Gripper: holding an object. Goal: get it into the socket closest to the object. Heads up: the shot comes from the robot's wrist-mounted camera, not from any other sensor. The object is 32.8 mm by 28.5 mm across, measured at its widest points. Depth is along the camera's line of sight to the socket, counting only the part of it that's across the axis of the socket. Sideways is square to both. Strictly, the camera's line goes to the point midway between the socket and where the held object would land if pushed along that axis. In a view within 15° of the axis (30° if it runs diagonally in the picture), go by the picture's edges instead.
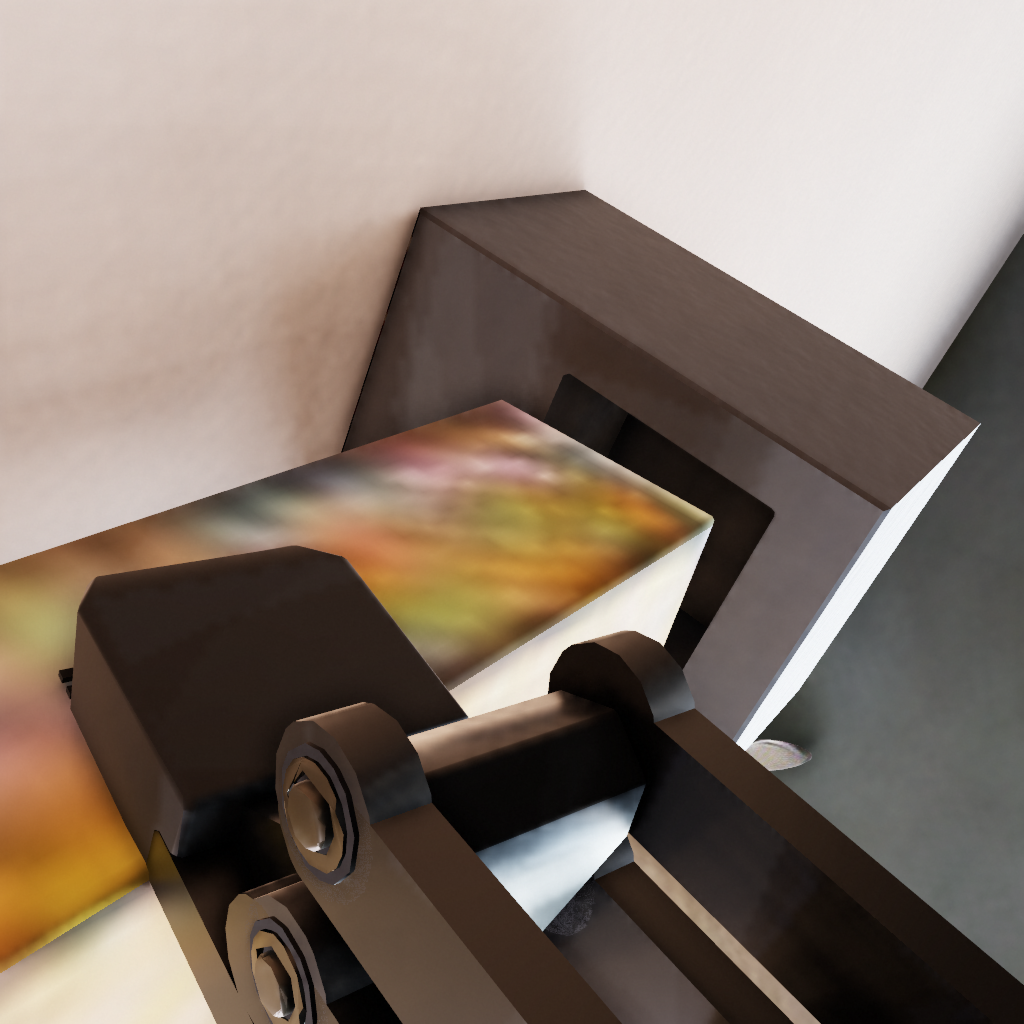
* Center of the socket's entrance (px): [608, 553]
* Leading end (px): [560, 581]
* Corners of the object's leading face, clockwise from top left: [497, 397], [717, 518], [621, 760], [434, 631]
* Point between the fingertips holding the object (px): [140, 782]
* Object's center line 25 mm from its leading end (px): [415, 664]
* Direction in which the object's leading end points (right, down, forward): [0.58, -0.27, 0.77]
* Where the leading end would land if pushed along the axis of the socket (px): [604, 554]
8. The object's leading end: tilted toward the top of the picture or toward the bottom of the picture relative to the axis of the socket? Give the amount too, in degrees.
Down, 1.4°
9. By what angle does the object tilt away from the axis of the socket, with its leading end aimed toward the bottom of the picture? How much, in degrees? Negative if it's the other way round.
1.4
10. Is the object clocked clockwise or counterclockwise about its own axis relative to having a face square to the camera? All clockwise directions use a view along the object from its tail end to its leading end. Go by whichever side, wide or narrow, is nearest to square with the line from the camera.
Counterclockwise
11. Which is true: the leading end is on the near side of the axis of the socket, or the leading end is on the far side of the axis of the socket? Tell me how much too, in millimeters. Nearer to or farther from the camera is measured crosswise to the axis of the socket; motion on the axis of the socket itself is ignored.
Far side, 0.6 mm
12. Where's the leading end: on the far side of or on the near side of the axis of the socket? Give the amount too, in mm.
Far side, 0.6 mm
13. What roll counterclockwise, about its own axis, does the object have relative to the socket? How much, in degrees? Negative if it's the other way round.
6.9
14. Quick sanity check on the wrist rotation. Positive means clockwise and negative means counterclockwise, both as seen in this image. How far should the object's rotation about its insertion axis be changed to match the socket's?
6.9°
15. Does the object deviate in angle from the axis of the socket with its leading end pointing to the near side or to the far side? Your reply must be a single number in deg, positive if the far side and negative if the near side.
-1.3
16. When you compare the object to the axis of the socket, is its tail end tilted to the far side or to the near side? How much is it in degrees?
Far side, 1.3°
